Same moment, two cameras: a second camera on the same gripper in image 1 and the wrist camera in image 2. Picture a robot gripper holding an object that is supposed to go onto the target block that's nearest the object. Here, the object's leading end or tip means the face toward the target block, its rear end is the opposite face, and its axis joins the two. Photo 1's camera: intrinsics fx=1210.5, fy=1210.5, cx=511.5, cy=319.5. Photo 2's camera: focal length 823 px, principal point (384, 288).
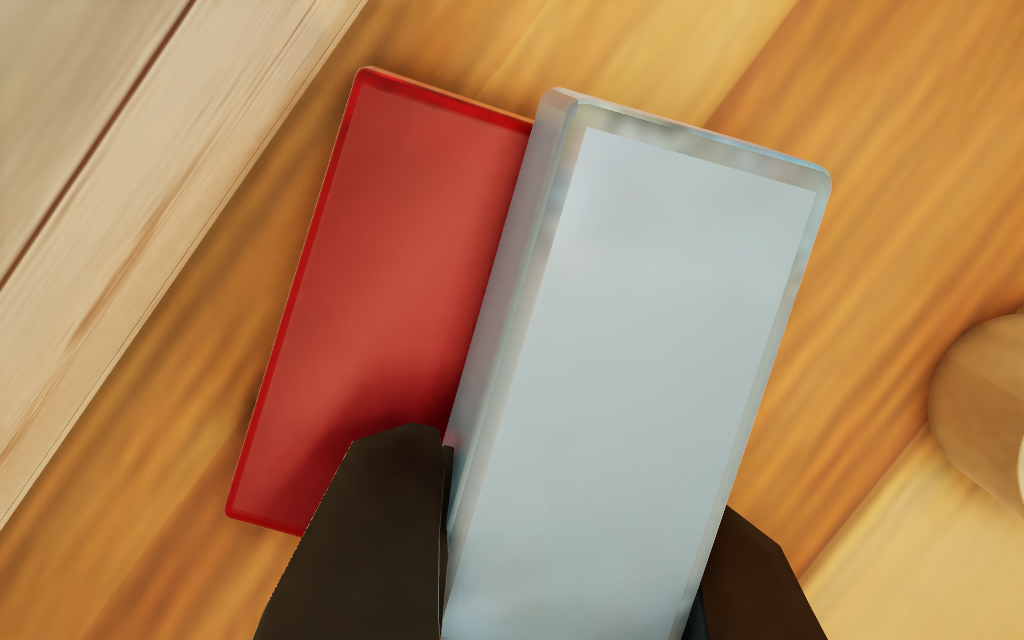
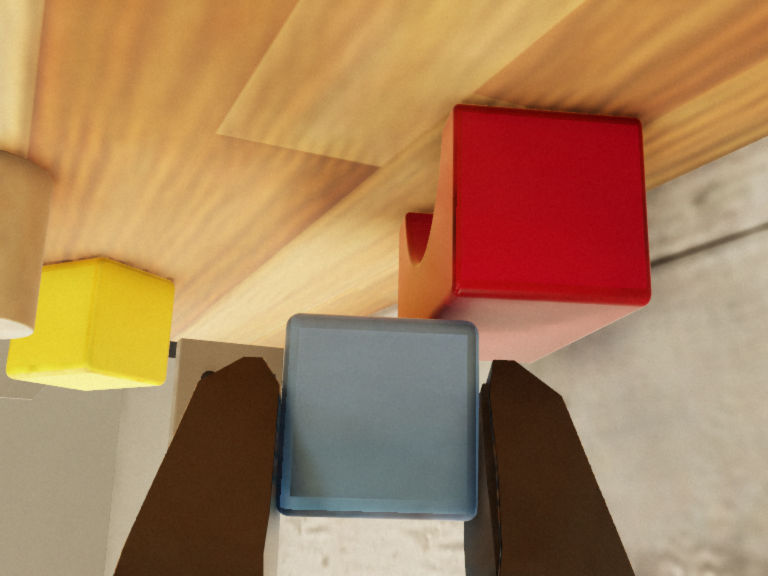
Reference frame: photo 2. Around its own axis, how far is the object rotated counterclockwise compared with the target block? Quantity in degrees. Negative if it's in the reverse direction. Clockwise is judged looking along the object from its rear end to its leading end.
3
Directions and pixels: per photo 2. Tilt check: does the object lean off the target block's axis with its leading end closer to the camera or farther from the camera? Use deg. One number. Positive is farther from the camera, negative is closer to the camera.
0
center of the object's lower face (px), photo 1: (583, 349)
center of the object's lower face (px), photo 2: (372, 350)
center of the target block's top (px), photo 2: (501, 337)
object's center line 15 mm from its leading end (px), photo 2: (369, 435)
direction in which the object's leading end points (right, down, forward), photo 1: [-0.09, -0.22, 0.97]
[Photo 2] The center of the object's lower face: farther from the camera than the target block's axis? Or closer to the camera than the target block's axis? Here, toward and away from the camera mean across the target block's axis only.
farther
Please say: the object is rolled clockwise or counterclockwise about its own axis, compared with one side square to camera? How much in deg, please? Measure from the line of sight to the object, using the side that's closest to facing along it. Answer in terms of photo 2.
3° clockwise
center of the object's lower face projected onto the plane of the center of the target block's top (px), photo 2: (372, 338)
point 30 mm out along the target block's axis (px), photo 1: (395, 404)
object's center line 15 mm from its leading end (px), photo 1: (602, 381)
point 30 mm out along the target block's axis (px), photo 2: (503, 514)
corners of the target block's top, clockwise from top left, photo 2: (451, 292), (657, 303), (534, 366), (395, 360)
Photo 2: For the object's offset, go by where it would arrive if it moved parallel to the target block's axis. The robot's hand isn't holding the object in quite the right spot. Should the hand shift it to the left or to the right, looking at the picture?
It should shift it to the right.
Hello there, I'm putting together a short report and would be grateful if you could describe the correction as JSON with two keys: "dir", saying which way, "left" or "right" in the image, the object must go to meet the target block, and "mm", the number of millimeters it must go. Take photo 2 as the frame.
{"dir": "right", "mm": 22.9}
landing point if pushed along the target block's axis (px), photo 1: (580, 344)
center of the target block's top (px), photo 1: (399, 336)
